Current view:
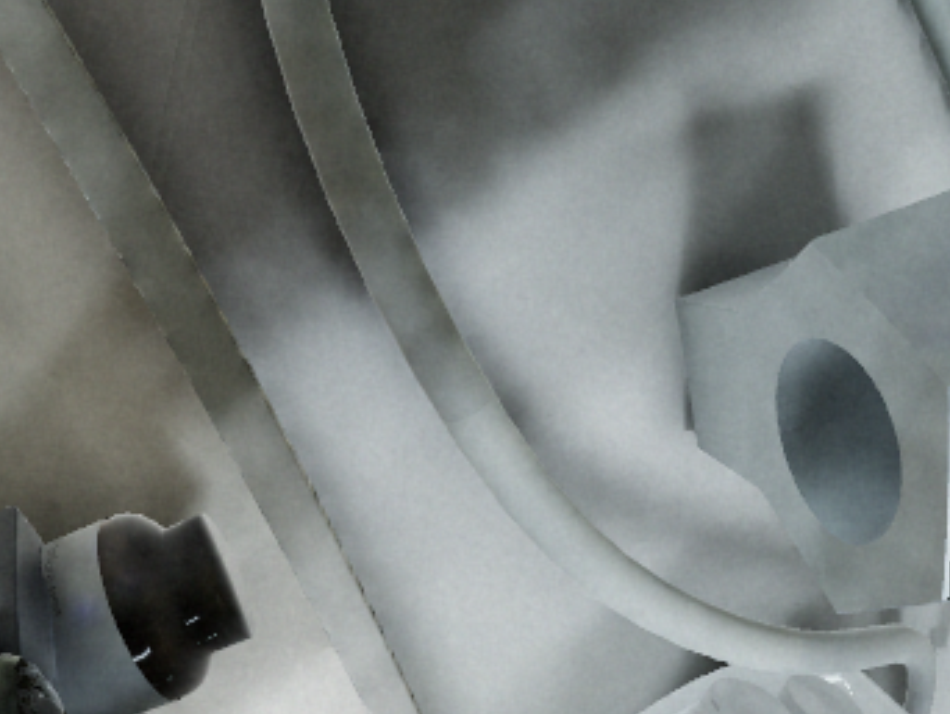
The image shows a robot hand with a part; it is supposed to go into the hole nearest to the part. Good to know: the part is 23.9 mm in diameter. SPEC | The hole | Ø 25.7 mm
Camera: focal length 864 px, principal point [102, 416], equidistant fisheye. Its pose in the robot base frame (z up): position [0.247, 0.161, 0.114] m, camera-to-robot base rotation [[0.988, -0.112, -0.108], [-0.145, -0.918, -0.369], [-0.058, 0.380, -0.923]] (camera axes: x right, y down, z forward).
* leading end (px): [227, 575]
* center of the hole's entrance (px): [834, 442]
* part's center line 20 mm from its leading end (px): [80, 633]
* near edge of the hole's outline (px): [892, 422]
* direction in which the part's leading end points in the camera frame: [0.87, -0.41, -0.26]
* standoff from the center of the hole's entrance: 76 mm
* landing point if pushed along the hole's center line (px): [779, 381]

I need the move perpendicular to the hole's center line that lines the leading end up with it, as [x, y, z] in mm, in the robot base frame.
[0.7, -3.4, 11.9]

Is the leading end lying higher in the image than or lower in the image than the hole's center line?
higher

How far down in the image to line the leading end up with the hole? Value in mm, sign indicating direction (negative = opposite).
10

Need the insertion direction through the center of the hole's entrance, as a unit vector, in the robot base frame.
[0.98, 0.21, 0.00]

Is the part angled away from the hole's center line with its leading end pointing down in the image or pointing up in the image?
up

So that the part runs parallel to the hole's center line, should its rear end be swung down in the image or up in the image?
up

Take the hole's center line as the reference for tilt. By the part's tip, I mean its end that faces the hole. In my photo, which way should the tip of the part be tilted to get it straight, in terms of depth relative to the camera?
Away from the camera

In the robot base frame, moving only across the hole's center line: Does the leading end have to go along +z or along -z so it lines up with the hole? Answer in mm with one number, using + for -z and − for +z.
-12

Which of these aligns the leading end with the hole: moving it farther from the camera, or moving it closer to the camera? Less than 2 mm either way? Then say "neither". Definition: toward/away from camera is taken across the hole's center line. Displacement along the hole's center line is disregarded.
closer

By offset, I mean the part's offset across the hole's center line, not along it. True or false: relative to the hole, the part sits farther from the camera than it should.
True
